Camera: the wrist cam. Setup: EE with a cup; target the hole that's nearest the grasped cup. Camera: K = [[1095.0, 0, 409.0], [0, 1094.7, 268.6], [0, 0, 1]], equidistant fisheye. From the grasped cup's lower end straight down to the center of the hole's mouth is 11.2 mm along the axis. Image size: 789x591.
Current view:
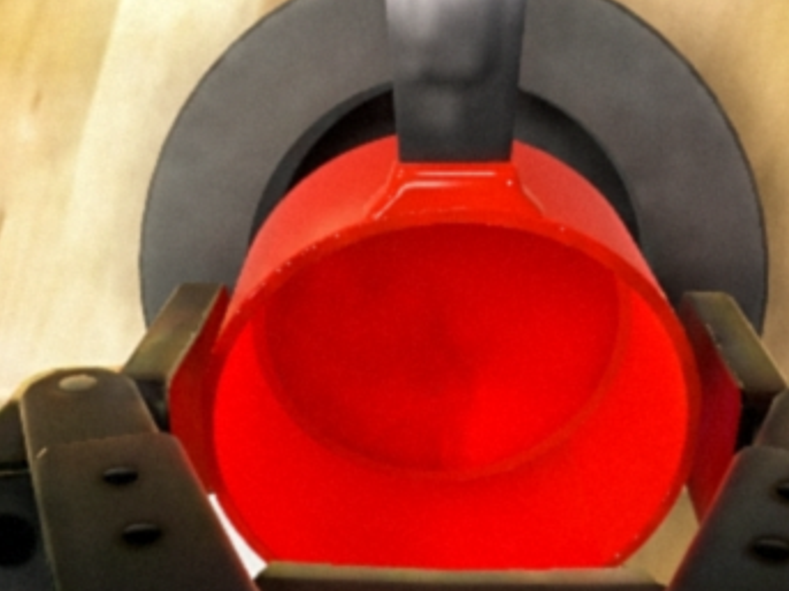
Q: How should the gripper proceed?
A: Tilt the cup's rear end 7° left and 18° toward the top of the picture, pivoting on its leading end. Move the cup 4.3 mm toward the top of the picture. Then slide it straight in.
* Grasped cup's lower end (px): (442, 320)
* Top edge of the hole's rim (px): (447, 72)
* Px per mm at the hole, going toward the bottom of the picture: 6.4
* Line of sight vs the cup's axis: 28°
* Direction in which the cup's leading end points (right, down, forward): [-0.01, -0.43, 0.90]
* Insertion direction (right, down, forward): [0.11, -0.13, 0.99]
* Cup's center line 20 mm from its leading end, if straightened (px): (430, 348)
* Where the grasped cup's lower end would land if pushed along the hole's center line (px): (447, 307)
